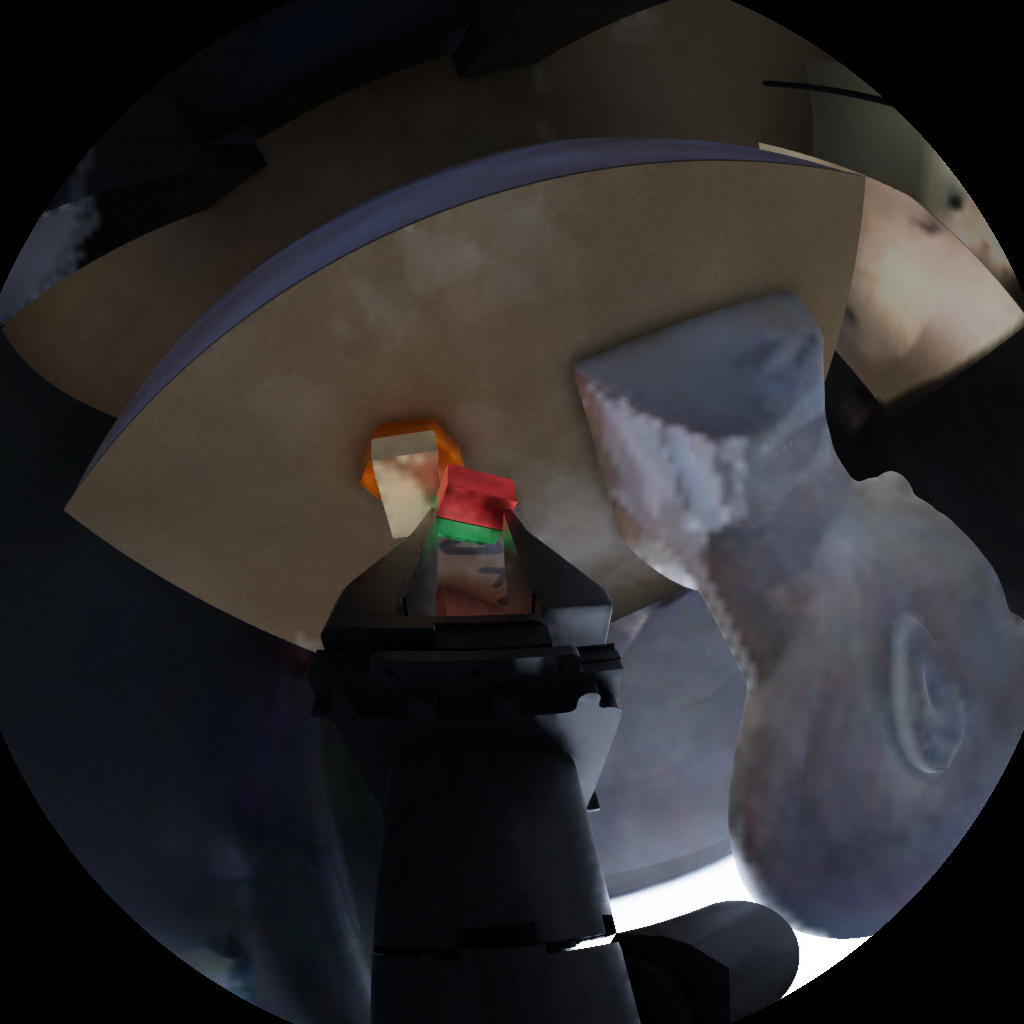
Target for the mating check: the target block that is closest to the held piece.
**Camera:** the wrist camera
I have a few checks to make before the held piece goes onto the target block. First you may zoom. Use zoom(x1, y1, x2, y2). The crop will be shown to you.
zoom(290, 350, 590, 650)
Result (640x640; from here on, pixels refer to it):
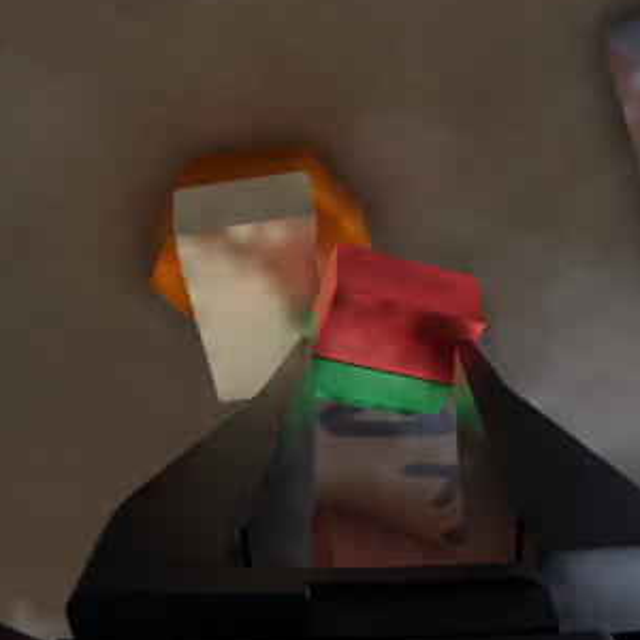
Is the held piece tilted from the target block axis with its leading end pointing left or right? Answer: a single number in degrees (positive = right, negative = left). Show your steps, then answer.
Leading end at (387,308)
10 mm back along its center line: (389,338)
If it were straight, that would be at (395,342)
The difference has a component of 6.2 px left
At about 4.71 px/mm, that's 6.2 / 4.71 = 1.3 mm
Its back end leans asin(1.3 / 10) = 7° that way, so its leading end points right
Answer: 7
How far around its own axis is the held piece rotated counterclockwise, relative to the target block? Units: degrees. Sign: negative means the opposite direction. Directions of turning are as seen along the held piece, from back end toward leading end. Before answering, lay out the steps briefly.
Across its leading end, its midline runs from (317,292) to (453,323)
Matched to the target block, that would run from (315,311) to (458,304)
So it's rolled about 20° clockwise
Answer: -20
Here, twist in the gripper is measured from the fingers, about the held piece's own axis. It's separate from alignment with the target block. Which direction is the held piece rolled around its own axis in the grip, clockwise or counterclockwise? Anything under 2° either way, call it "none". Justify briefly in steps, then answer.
Across its leading end, its midline runs from (317,292) to (453,323)
Square in the fingers, that would run from (315,311) to (458,305)
So it's rolled about 20° clockwise
Answer: clockwise
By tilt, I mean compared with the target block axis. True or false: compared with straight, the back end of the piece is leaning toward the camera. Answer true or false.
true
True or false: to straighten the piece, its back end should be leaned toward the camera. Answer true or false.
false
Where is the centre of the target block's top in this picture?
(260,320)
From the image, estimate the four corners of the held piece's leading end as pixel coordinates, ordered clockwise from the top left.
(336,240), (477,276), (432,367), (301,339)
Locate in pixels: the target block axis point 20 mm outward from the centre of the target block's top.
(269,392)
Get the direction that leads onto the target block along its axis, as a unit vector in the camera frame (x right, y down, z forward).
[-0.25, -0.76, 0.60]
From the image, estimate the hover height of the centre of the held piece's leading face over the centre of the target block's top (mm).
4.6 mm
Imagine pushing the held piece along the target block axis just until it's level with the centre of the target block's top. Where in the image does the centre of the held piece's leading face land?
(383,292)
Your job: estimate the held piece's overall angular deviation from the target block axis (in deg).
12°
